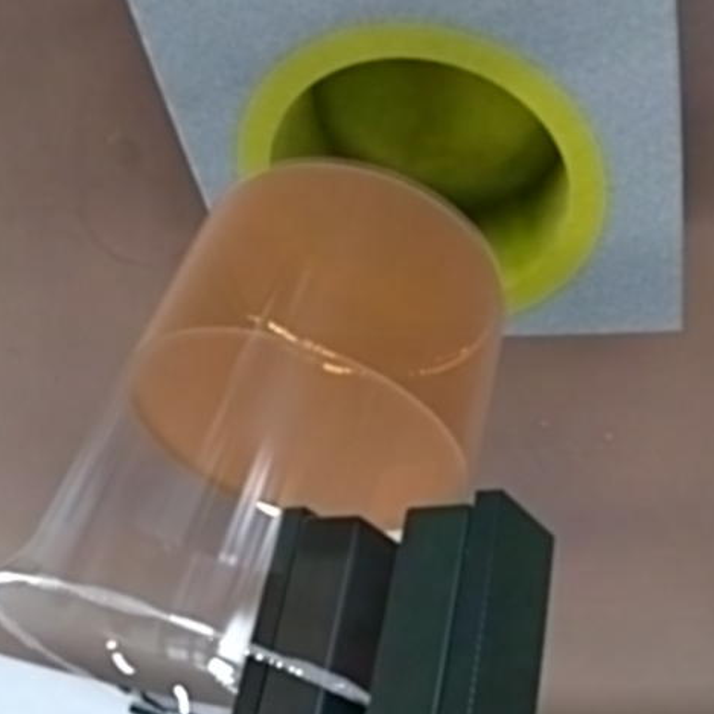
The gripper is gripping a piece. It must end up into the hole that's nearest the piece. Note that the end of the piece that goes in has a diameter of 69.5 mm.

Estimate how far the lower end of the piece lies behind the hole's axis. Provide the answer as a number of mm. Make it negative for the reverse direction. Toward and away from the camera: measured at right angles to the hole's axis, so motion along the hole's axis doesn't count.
2.9

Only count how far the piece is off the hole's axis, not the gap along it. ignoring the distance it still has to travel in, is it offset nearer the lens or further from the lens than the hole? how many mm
further from the lens, 2.9 mm

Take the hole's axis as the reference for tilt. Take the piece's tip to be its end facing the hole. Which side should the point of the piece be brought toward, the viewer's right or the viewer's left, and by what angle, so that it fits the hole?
The viewer's left, 2°

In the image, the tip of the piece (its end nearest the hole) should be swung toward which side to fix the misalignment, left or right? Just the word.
left

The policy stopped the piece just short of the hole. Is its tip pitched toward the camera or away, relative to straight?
Its tip is pitched toward the camera.

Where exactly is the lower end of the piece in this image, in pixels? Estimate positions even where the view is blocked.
[355, 270]

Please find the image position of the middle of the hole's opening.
[416, 192]

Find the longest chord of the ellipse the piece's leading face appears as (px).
297

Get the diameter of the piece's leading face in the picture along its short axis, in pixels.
195

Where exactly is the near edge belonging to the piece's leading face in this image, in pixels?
[386, 163]

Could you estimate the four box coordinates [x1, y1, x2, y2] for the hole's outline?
[269, 58, 569, 302]

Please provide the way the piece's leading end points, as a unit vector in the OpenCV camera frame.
[0.22, -0.63, 0.74]

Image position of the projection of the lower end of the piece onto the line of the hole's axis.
[393, 272]

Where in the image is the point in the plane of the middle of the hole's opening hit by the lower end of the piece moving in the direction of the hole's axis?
[382, 191]

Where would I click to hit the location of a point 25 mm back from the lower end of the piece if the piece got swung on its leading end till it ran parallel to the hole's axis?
[327, 353]
